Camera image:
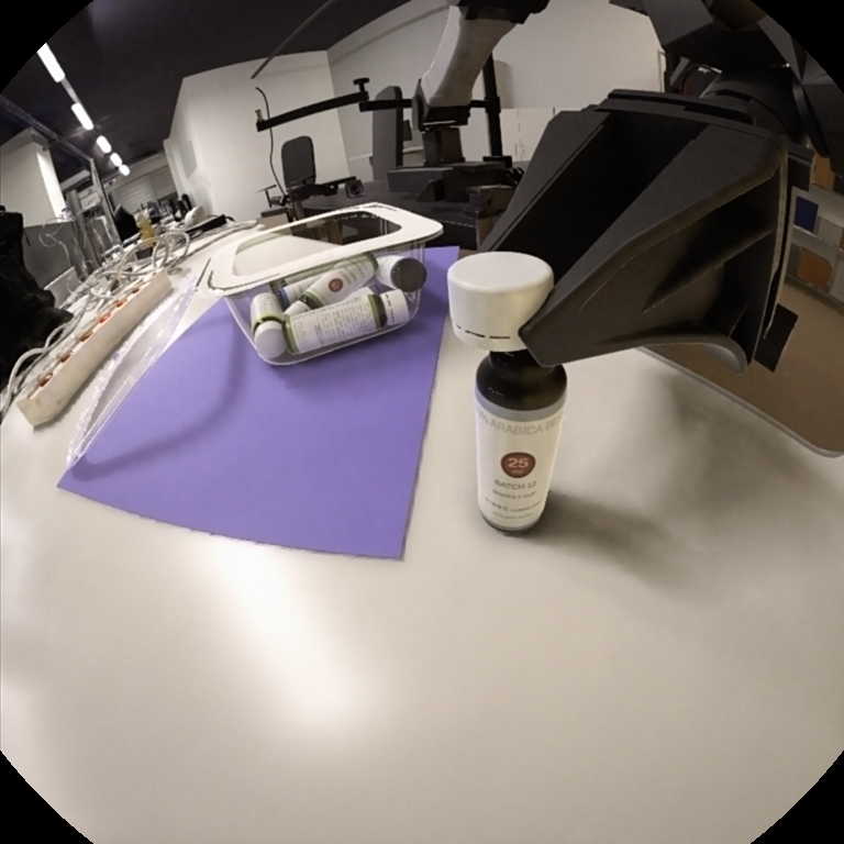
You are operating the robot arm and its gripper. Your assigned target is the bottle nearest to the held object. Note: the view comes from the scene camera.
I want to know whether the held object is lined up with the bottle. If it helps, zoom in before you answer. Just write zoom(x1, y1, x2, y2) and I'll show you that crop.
zoom(410, 210, 610, 410)
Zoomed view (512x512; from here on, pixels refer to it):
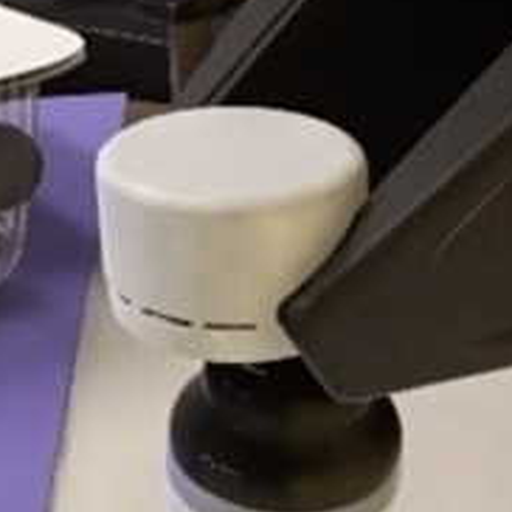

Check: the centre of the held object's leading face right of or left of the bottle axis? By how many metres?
0.005 m left

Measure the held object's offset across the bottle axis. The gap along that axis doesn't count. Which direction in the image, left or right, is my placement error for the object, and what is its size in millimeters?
Left, 5 mm
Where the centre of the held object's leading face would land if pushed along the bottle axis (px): [234, 364]
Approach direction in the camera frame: [0.13, 0.72, 0.69]
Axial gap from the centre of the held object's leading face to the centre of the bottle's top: 0.007 m
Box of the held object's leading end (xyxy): [110, 239, 358, 365]
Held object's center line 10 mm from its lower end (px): [231, 187]

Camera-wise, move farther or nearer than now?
Farther
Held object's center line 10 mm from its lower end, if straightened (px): [232, 186]
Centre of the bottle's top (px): [289, 342]
